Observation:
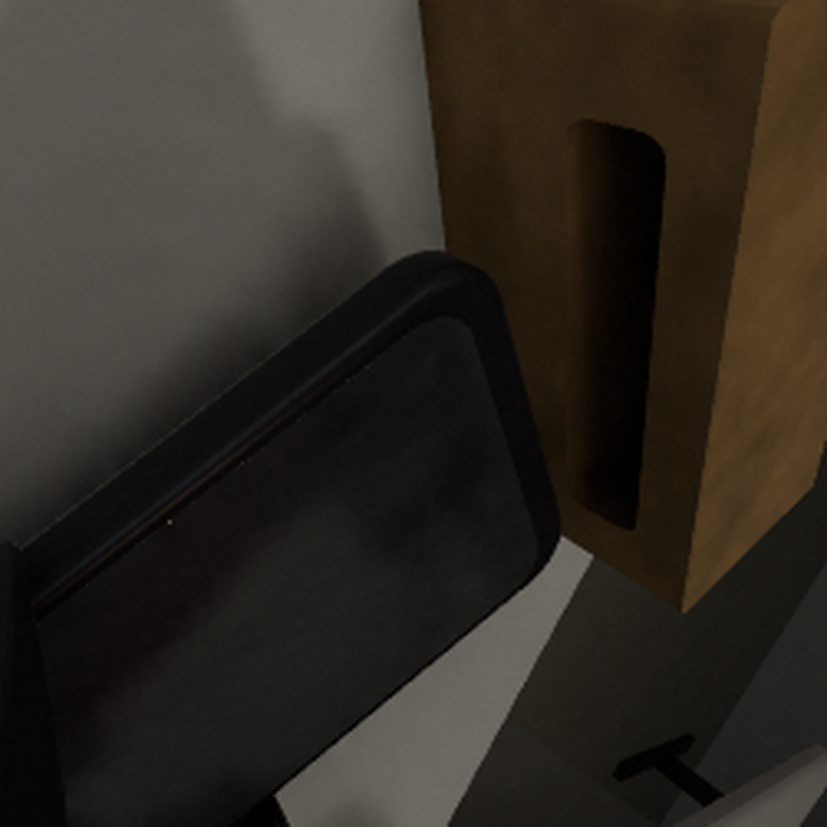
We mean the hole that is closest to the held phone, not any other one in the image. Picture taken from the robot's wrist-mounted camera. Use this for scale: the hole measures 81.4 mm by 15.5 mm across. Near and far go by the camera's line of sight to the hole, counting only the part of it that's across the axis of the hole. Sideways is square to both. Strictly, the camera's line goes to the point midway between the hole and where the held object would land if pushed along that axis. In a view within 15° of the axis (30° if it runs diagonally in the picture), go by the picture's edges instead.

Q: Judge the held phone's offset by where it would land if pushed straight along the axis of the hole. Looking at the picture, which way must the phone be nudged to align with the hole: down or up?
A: Down

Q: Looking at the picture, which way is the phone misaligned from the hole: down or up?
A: Up

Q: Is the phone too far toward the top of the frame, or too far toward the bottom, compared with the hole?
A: Too far toward the top

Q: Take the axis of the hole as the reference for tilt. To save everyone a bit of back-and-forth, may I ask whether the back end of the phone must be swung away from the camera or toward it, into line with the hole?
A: Toward

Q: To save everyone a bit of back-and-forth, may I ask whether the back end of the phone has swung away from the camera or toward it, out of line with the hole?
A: Away
